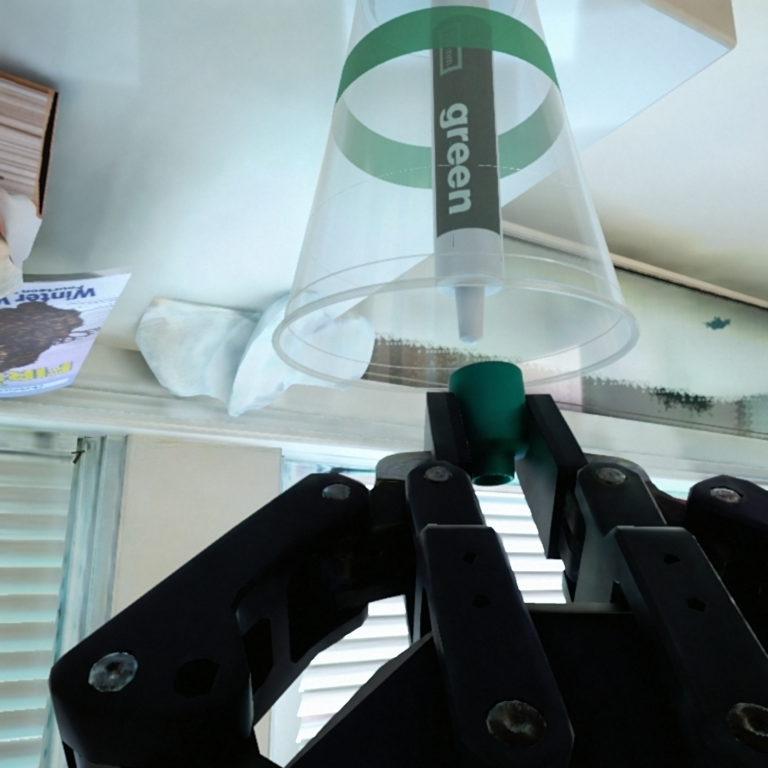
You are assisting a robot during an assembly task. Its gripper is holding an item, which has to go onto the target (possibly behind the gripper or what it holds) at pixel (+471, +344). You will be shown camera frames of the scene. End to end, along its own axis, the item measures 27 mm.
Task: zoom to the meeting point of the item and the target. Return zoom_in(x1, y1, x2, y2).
zoom_in(360, 290, 570, 500)
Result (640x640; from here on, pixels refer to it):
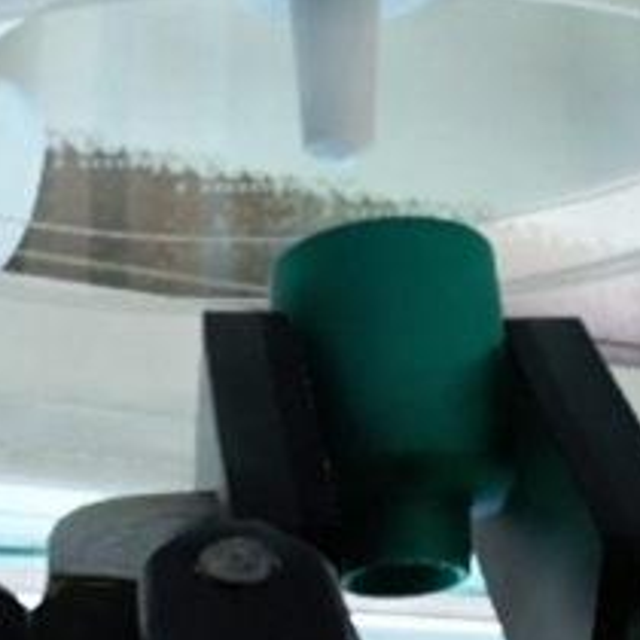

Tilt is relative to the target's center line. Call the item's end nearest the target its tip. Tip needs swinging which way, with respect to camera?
Toward the camera.

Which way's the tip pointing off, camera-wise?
Away from the camera.

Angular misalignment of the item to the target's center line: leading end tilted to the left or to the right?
left

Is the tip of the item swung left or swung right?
It's swung left.
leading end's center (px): [379, 260]
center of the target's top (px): [339, 164]
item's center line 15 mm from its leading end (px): [391, 431]
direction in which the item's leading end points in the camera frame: [0.00, -0.90, 0.44]
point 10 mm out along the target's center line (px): [342, 282]
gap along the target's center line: 8 mm
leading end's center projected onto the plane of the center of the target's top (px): [376, 162]
